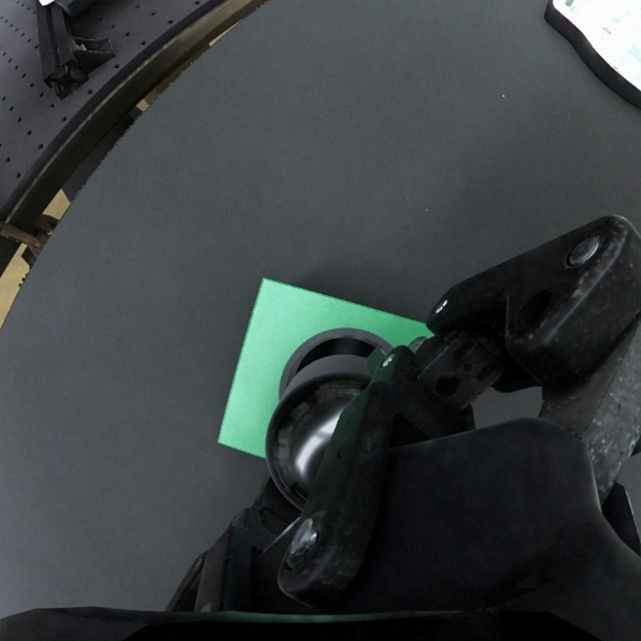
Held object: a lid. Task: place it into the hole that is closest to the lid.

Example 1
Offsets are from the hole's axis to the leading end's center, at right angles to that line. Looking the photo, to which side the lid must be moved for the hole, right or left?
Right
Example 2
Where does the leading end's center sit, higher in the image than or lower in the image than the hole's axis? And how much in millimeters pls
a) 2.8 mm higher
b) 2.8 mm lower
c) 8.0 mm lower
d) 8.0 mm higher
c
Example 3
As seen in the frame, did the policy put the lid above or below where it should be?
Below
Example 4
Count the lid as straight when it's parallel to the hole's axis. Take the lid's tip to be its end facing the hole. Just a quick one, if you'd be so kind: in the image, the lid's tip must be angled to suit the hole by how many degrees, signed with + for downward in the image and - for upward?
+8°
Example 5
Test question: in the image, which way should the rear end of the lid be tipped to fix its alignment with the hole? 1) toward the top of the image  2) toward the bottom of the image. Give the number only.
1
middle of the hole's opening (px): x=346, y=395
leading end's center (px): x=343, y=416
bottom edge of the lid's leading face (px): x=343, y=473
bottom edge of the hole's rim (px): x=346, y=453
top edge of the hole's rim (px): x=346, y=334
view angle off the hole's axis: 7°
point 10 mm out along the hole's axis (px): x=346, y=397
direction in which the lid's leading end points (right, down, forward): [-0.02, -0.05, 1.00]
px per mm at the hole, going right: 2.3
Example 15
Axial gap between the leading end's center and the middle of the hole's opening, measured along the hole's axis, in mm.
Can't tell exactly when looking along the axis: about 0 to 14 mm. A look from the side would help.
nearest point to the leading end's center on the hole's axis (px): x=346, y=398
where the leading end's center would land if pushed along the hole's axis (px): x=343, y=412
